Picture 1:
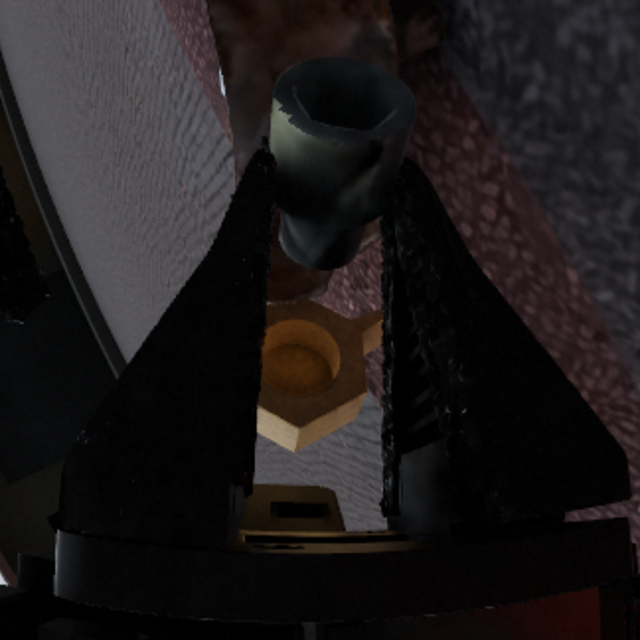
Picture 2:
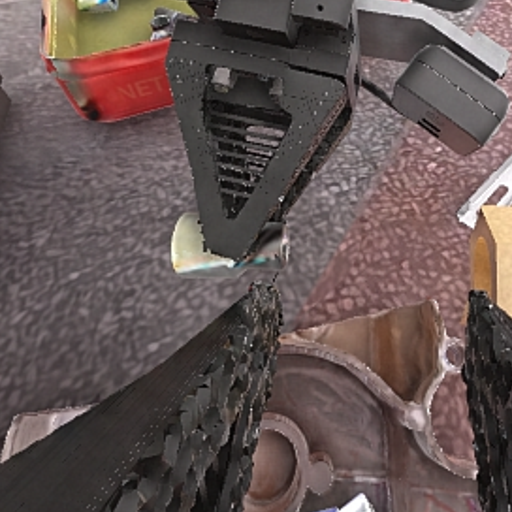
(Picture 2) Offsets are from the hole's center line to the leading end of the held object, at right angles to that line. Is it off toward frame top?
Yes
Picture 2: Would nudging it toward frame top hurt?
Yes
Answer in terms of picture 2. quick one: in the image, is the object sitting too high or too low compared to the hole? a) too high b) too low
a
